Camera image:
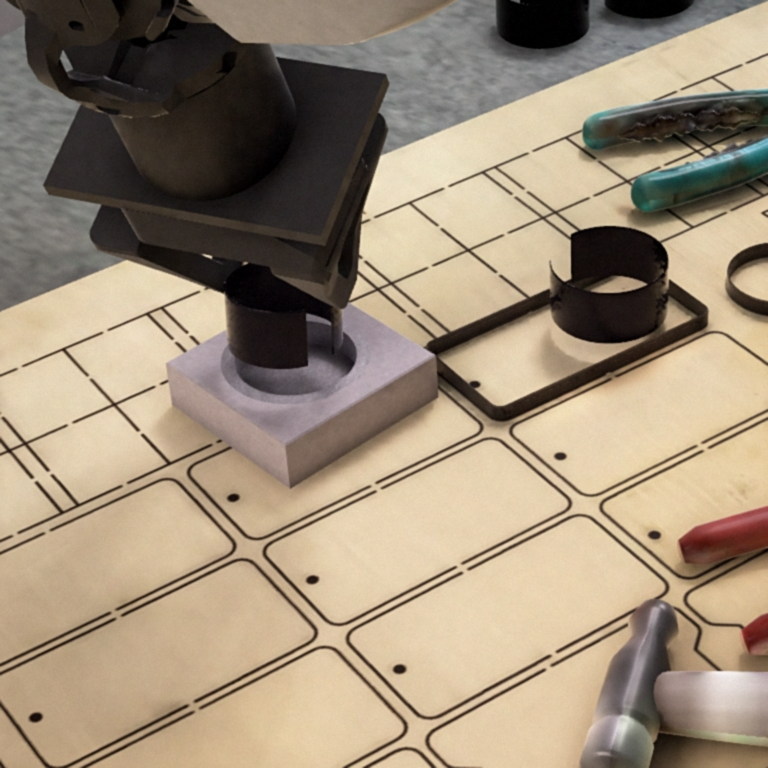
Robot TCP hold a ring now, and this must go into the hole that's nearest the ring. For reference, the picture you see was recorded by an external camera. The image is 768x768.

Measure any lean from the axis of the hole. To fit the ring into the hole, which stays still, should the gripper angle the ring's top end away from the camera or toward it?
Angle the top end 6.4 degrees toward the camera.

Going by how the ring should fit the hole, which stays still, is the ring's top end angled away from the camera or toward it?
The top end is angled 6.4 degrees away from the camera.

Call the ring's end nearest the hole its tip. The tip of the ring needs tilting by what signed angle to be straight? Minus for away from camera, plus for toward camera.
-6.4°

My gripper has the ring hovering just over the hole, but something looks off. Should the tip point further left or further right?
Further right.

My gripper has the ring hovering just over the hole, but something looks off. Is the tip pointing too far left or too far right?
Too far left.

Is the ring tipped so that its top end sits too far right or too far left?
right

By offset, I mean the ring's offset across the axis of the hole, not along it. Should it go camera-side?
No.

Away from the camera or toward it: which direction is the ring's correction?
Away from the camera.

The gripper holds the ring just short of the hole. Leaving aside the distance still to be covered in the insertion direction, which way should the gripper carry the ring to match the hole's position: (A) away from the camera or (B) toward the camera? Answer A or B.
A

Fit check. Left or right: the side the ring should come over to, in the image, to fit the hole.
Right
